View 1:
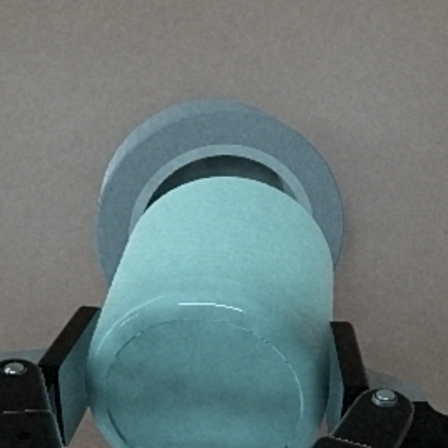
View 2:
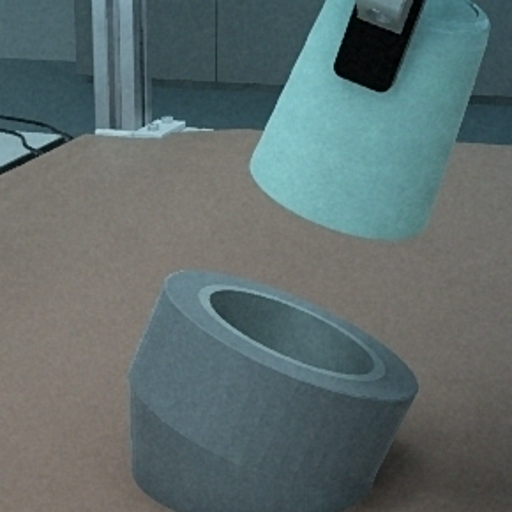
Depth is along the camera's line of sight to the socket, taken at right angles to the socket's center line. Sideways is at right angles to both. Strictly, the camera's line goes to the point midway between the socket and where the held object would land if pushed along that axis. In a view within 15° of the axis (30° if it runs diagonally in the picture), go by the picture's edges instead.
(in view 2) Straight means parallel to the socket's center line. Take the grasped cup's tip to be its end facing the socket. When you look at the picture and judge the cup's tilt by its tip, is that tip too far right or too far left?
The tip is too far right.
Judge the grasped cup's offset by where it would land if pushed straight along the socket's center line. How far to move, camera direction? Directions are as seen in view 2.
6.6 mm away from the camera.
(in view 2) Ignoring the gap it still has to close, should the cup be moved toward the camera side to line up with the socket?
No
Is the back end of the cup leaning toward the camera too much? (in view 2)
Yes
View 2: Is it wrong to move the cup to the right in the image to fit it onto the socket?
No
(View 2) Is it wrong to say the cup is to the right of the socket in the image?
Yes
